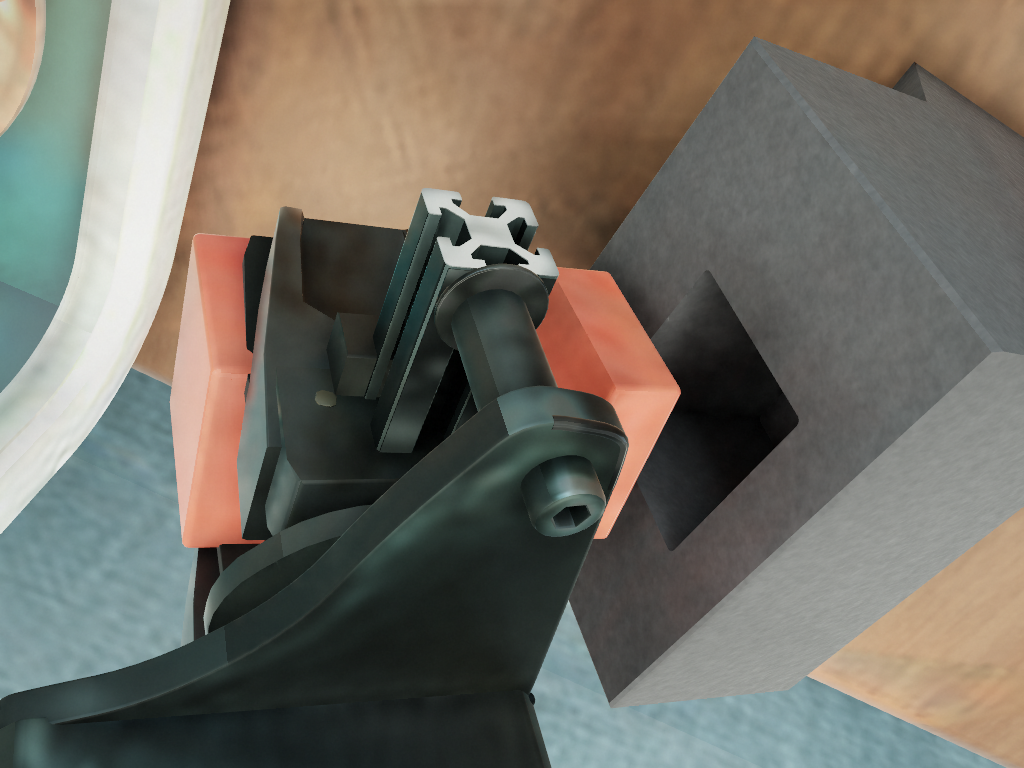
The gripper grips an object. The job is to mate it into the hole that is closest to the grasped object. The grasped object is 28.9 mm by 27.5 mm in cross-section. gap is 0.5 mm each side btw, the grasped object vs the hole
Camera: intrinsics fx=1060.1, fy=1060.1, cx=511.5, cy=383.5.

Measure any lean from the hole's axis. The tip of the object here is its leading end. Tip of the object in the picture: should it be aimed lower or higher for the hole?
lower
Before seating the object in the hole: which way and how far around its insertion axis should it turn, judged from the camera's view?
clockwise 8°
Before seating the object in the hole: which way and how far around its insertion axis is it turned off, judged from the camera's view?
counterclockwise 8°
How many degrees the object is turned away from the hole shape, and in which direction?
8° counterclockwise
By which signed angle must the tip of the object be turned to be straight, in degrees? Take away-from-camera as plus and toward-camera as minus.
+9°
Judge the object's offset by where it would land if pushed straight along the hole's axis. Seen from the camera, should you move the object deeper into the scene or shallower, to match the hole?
Shallower
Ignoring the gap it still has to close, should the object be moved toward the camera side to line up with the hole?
Yes
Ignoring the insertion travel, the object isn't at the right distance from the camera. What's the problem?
It's too far from the camera.
